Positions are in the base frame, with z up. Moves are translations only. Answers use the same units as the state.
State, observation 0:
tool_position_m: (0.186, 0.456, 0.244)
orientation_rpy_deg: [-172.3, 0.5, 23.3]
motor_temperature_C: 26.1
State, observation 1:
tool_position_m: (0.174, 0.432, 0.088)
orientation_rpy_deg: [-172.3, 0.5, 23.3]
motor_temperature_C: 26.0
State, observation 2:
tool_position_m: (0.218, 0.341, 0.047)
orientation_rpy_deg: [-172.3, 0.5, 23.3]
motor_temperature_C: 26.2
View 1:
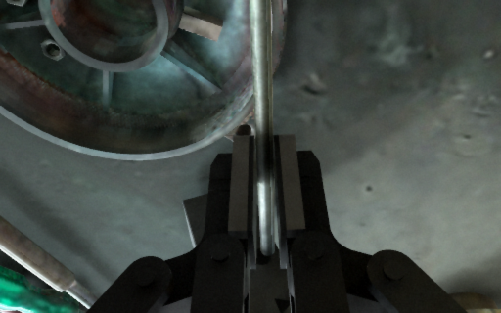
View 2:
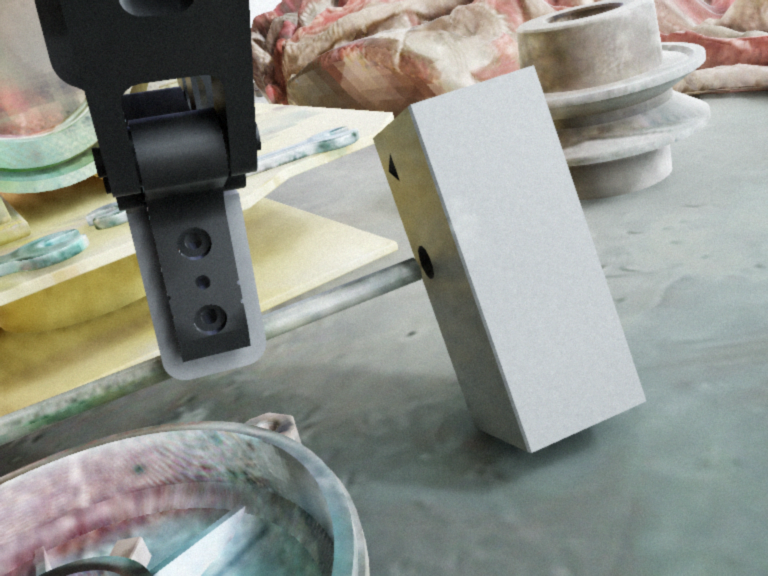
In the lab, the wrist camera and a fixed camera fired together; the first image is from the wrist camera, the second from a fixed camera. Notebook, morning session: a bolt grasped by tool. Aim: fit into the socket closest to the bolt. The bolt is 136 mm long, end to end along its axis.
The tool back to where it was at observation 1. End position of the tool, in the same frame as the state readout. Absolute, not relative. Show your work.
Now at (0.218, 0.341, 0.047)
Move by (-0.044, 0.091, 0.041)
x: 0.218 - 0.044 = 0.174
y: 0.341 + 0.091 = 0.432
z: 0.047 + 0.041 = 0.088
Final answer: (0.174, 0.432, 0.088)
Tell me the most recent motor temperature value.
26.2 C
